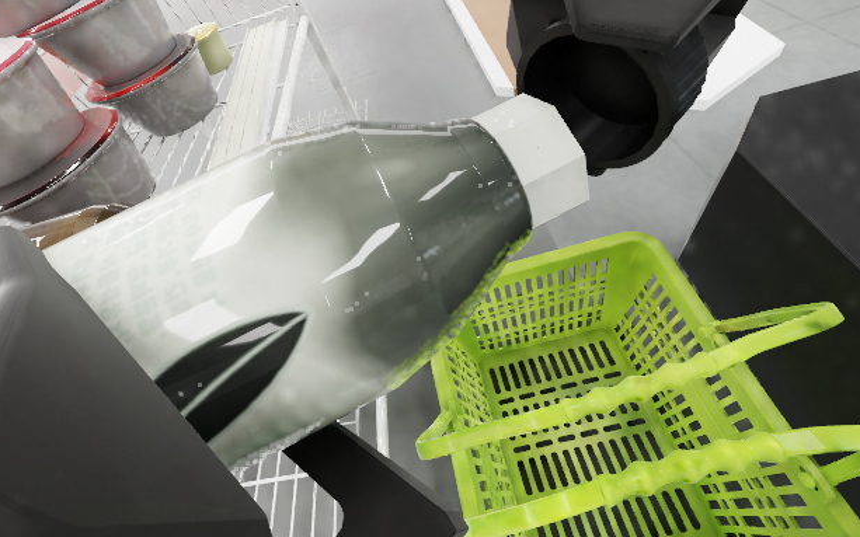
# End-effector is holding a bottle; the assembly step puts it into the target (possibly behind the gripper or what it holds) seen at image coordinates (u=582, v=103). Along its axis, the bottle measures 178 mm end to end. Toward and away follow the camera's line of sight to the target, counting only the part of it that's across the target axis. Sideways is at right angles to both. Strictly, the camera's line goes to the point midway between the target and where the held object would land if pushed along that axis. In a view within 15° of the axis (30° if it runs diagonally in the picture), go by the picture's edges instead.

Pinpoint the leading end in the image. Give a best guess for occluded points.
(547, 152)
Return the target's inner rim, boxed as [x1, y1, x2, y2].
[523, 34, 658, 160]
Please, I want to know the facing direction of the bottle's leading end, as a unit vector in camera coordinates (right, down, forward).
[0.89, -0.45, 0.06]
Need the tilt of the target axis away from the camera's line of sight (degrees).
45.5°
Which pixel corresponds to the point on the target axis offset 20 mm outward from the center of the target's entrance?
(519, 162)
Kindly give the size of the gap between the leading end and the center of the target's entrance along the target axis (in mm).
8.5 mm
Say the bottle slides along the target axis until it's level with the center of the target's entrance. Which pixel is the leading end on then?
(571, 129)
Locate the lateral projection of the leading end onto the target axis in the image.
(556, 127)
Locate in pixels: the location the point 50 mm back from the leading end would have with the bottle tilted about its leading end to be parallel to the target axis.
(369, 324)
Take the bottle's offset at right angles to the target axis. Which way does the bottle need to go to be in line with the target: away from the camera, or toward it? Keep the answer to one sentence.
It needs to go toward the camera.
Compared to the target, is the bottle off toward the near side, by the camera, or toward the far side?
Toward the far side, 7.6 mm.
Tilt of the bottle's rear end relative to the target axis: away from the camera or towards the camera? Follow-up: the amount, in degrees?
Away, 11.6°
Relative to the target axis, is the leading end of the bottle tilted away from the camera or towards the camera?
Towards
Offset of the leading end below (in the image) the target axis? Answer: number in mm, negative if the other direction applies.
2.3
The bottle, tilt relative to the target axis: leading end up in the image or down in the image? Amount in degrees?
Down, 16.3°
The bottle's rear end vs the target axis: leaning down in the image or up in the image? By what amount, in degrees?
Up, 16.3°
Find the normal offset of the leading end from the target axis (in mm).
8.0 mm
